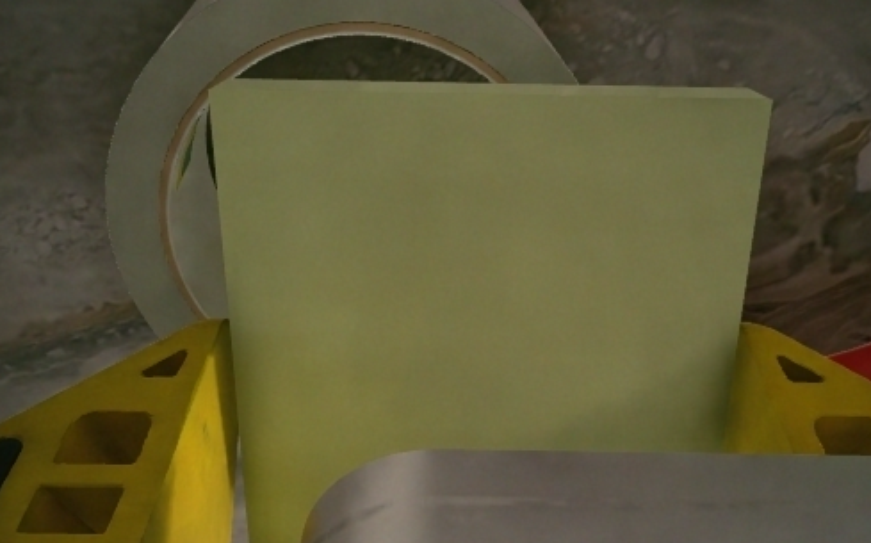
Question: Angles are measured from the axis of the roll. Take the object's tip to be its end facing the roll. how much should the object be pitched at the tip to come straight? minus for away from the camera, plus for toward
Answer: +8.2°
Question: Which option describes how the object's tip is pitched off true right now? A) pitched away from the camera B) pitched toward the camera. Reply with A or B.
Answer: A
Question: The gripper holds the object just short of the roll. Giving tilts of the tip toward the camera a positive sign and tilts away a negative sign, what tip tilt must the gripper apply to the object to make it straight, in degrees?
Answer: +8.2°
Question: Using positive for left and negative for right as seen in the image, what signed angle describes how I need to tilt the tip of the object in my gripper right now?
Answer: 4.2°
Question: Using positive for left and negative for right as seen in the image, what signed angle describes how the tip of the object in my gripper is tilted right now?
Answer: -4.2°
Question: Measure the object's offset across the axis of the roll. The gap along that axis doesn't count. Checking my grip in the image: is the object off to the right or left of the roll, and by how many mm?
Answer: Right, 18.7 mm
